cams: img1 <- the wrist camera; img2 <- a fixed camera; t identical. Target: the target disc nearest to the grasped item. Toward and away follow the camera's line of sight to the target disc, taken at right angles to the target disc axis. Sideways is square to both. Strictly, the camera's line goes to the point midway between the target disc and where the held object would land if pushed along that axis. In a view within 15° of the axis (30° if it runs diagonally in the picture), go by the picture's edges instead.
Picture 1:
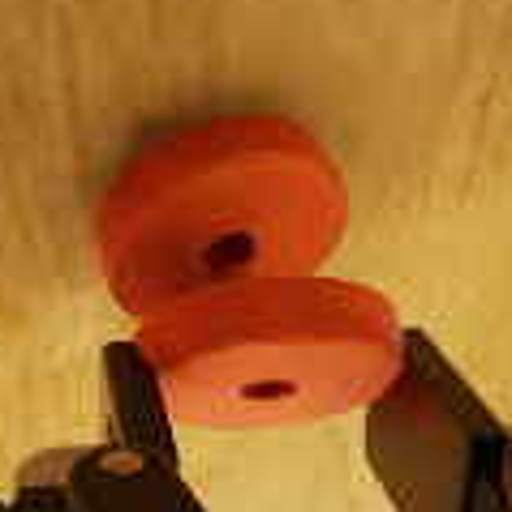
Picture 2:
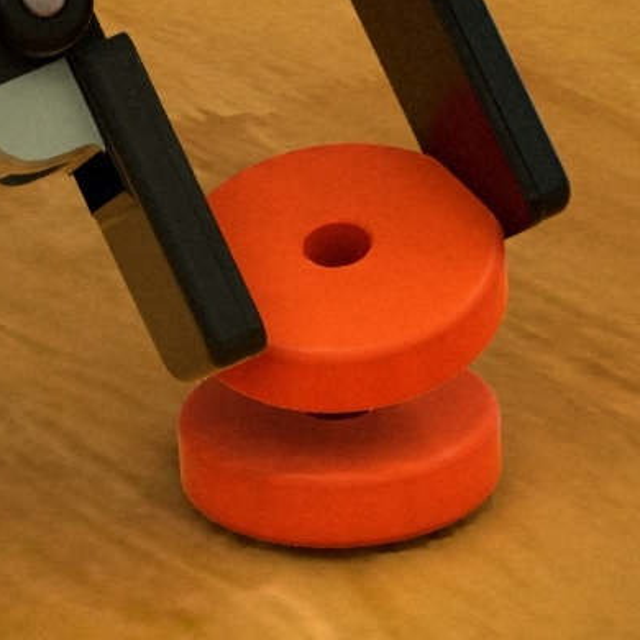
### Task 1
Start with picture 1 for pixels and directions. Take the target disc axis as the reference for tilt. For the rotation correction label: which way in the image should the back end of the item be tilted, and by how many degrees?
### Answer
Right, 16°
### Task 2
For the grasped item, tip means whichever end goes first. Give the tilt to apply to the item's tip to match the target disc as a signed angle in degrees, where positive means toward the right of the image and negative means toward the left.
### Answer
-16°
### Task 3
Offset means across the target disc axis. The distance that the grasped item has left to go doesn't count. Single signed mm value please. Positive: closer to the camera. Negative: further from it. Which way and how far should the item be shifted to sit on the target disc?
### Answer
1.9
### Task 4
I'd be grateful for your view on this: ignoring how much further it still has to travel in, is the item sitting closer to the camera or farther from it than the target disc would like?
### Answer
farther
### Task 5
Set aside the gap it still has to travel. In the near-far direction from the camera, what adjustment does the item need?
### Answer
Move it nearer the camera.
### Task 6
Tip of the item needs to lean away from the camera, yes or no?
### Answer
Yes
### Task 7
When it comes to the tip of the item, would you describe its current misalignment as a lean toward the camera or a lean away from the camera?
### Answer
Toward
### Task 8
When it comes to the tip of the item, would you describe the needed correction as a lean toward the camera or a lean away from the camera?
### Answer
Away
